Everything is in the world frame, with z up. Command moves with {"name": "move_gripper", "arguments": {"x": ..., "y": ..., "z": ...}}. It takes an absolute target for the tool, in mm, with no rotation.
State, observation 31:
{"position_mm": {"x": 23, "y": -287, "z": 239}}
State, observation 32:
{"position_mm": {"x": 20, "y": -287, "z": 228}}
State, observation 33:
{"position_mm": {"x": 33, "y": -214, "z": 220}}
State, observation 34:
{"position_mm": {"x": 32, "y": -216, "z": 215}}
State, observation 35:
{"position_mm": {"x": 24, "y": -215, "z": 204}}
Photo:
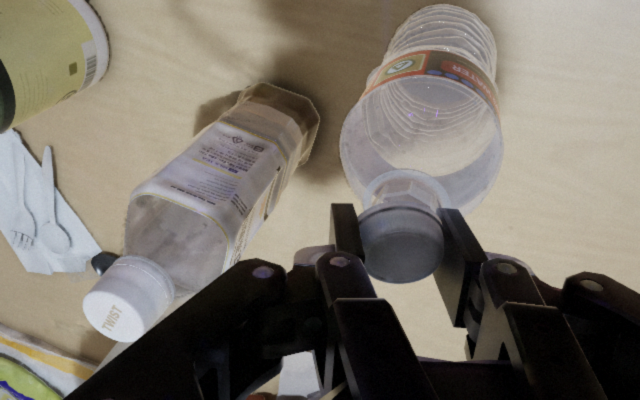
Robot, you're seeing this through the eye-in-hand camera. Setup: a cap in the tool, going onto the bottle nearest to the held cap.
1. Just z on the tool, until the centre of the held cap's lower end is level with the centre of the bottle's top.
{"name": "move_gripper", "arguments": {"x": 24, "y": -215, "z": 193}}

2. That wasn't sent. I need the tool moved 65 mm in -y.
{"name": "move_gripper", "arguments": {"x": 24, "y": -280, "z": 204}}

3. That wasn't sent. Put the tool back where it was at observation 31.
{"name": "move_gripper", "arguments": {"x": 23, "y": -287, "z": 239}}
